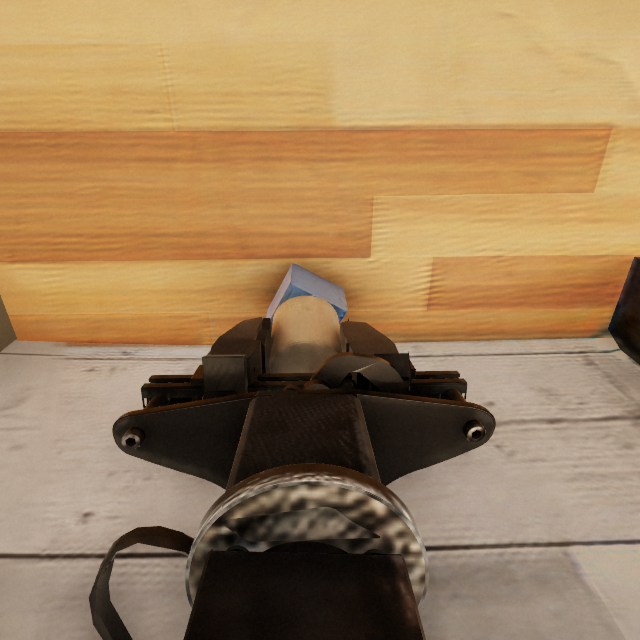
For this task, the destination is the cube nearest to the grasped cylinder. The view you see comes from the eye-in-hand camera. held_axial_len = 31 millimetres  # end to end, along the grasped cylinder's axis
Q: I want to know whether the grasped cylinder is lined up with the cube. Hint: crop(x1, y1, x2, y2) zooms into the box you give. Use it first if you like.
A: crop(220, 220, 380, 380)
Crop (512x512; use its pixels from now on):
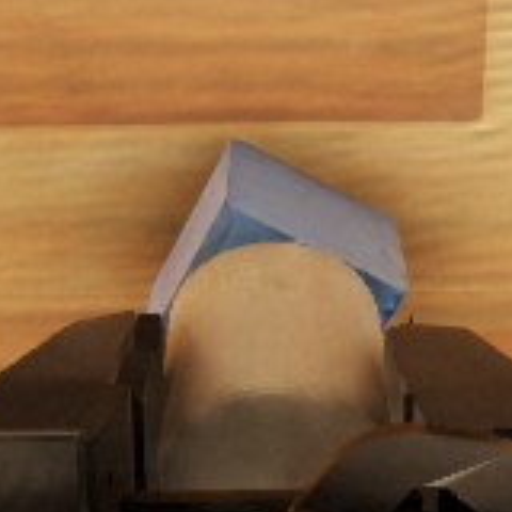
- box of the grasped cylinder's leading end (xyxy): [169, 237, 378, 401]
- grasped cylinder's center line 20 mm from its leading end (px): (275, 421)
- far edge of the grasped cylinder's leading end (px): (273, 401)
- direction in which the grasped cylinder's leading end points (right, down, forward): [-0.03, -0.61, 0.79]

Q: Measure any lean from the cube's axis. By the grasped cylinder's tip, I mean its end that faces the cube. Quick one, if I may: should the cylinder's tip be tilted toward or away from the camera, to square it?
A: Away

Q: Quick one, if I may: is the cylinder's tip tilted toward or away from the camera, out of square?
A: Toward
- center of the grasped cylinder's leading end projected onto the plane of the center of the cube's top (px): (274, 300)
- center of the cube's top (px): (273, 330)

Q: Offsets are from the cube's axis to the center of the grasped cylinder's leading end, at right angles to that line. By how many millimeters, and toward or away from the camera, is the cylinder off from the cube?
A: 4.8 mm toward the camera.

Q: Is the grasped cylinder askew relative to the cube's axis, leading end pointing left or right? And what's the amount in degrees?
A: 1° left
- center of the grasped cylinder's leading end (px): (274, 323)
